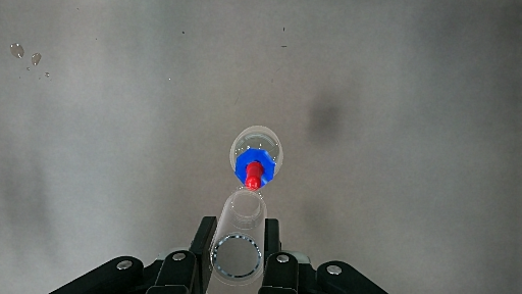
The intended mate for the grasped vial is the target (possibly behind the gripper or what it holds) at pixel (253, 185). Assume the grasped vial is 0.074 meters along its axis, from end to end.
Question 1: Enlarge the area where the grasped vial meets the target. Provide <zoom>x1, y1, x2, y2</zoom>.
<zoom>200, 120, 310, 230</zoom>
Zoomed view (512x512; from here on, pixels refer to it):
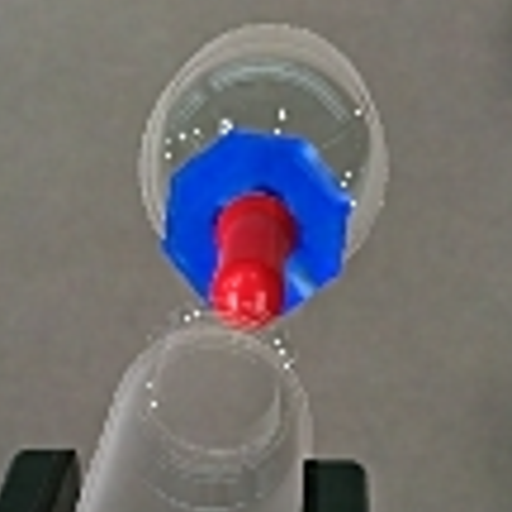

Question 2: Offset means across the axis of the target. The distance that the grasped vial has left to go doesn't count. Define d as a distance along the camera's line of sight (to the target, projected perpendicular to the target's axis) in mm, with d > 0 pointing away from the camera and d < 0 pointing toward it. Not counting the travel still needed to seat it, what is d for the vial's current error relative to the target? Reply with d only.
1.8

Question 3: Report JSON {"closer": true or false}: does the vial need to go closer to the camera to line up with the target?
{"closer": true}

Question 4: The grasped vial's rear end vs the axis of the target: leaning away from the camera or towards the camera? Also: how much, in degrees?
0°

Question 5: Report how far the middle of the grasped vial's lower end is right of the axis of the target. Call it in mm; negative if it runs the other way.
-2.6

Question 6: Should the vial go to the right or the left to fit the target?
It should go to the right.

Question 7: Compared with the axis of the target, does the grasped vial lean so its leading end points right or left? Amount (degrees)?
0°

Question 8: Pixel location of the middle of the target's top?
(247, 303)

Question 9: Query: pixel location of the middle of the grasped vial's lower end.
(220, 371)

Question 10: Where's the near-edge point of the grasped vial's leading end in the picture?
(231, 296)

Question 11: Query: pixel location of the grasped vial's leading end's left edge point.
(141, 358)

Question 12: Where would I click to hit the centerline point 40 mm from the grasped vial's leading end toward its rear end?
(198, 496)

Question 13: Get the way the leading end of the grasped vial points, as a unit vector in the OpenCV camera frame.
[0.02, -0.20, 0.98]

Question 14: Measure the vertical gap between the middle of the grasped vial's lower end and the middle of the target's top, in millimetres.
27.2 mm

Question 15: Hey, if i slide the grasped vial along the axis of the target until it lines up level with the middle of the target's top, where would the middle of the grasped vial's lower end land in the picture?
(230, 310)

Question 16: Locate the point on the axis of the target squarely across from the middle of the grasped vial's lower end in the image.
(239, 362)
